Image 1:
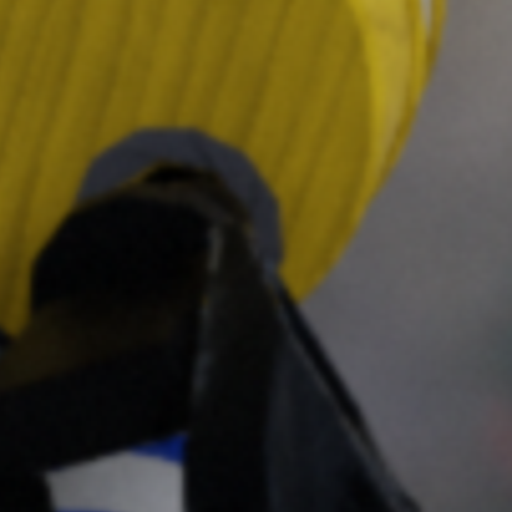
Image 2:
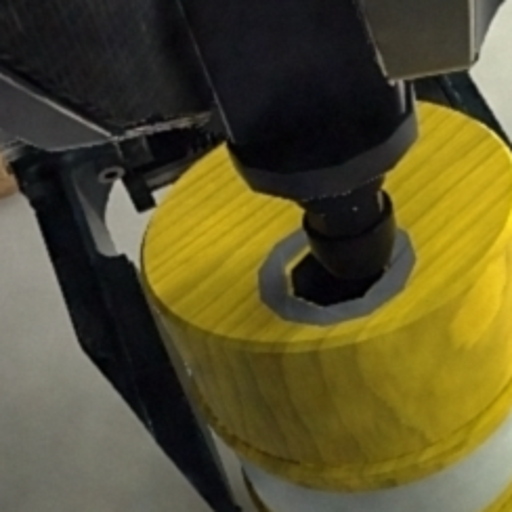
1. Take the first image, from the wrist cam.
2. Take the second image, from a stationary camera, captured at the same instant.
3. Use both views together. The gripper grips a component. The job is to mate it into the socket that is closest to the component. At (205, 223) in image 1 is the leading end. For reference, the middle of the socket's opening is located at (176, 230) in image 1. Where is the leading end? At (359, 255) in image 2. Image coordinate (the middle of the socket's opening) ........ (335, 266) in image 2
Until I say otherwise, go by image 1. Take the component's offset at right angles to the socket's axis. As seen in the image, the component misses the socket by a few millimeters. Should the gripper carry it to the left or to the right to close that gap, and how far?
To the left, 3.2 mm

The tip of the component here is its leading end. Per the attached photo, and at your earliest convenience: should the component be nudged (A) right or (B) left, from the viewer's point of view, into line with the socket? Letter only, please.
B

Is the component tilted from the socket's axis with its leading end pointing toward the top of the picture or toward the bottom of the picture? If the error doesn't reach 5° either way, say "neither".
neither

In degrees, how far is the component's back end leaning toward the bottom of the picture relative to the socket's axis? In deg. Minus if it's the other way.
+1

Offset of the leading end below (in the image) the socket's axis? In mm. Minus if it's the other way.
-1.6
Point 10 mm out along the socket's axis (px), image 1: (151, 265)
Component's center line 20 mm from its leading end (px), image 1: (155, 302)
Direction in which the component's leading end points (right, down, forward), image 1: [0.31, -0.32, 0.90]
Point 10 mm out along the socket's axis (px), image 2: (318, 210)
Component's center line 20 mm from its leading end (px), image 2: (324, 134)
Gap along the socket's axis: 1.3 mm
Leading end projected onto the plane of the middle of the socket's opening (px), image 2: (361, 262)
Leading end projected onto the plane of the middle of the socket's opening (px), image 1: (208, 219)
